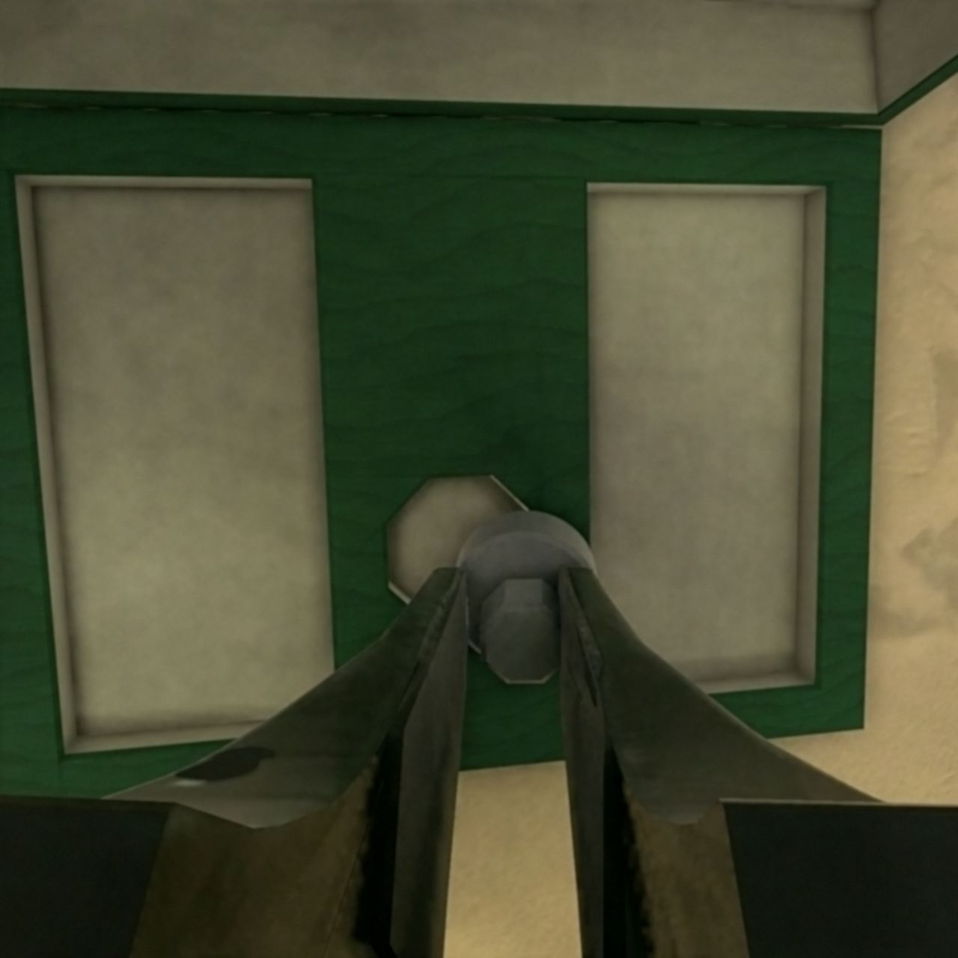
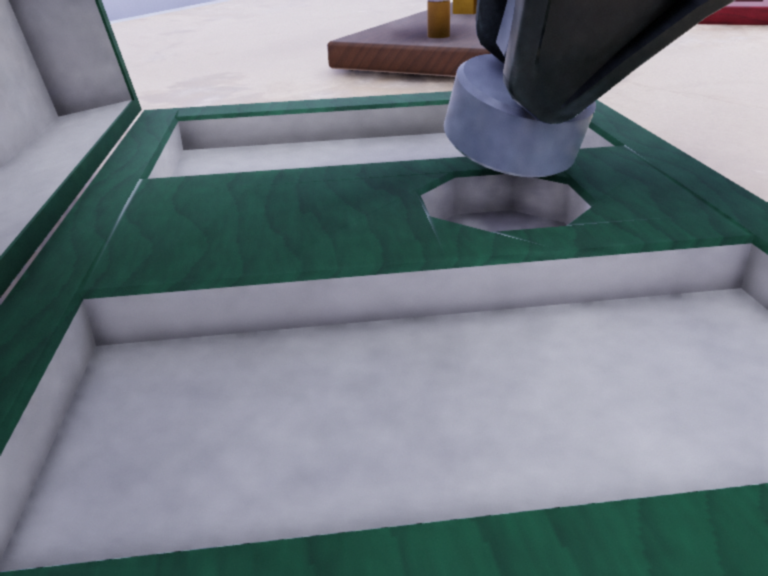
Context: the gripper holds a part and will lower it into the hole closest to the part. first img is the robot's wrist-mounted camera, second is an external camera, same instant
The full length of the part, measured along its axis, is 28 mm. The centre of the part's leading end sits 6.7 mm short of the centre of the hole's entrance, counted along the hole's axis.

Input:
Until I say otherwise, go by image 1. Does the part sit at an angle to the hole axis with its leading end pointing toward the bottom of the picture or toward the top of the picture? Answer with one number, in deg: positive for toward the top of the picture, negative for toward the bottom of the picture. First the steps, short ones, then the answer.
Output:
Leading end at [525, 574]
20 mm back along its center line: [524, 623]
If it were straight, that would be at [553, 601]
The difference has a component of 21.5 px toward the bottom of the picture
At about 5.93 px/mm, that's 21.5 / 5.93 = 3.6 mm
Its tail end leans asin(3.6 / 20) = 10° that way, so its leading end points toward the top of the picture
Answer: 10
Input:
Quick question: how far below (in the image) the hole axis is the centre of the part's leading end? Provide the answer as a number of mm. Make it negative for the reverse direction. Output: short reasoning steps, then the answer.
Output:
Leading end at [525, 574], hole at [463, 552]
Gap along the axis ≈ 6.7 mm
Pushed straight in, it lands at [517, 567]
Its miss has a component of 16.3 px toward the bottom of the picture
Scale that way ≈ 5.1 px/mm
Offset = 16.3 / 5.1 = 3.2 mm
Answer: 3.2
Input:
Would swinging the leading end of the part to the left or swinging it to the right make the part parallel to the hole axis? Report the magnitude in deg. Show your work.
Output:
Leading end at [525, 574]
20 mm back along its center line: [524, 623]
If it were straight, that would be at [553, 601]
The difference has a component of 27.3 px to the left
At about 5.92 px/mm, that's 27.3 / 5.92 = 4.6 mm
Its tail end leans asin(4.6 / 20) = 13° that way, so its leading end points to the right
Answer: left, 13°
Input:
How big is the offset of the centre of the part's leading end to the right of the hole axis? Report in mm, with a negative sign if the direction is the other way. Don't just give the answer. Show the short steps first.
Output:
Leading end at [525, 574], hole at [463, 552]
Gap along the axis ≈ 6.7 mm
Pushed straight in, it lands at [517, 567]
Its miss has a component of 53.8 px to the right
Scale that way ≈ 5.1 px/mm
Offset = 53.8 / 5.1 = 10.5 mm
Answer: 10.5
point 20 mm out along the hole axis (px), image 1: [483, 576]
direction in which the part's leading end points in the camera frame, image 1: [0.06, -0.30, 0.95]
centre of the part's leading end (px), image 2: [508, 143]
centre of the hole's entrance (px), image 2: [503, 196]
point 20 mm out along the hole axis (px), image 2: [509, 85]
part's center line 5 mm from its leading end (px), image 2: [515, 119]
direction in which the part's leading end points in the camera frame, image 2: [-0.17, 0.75, 0.64]
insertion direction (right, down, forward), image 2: [0.03, 0.88, 0.47]
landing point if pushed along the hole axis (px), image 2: [506, 176]
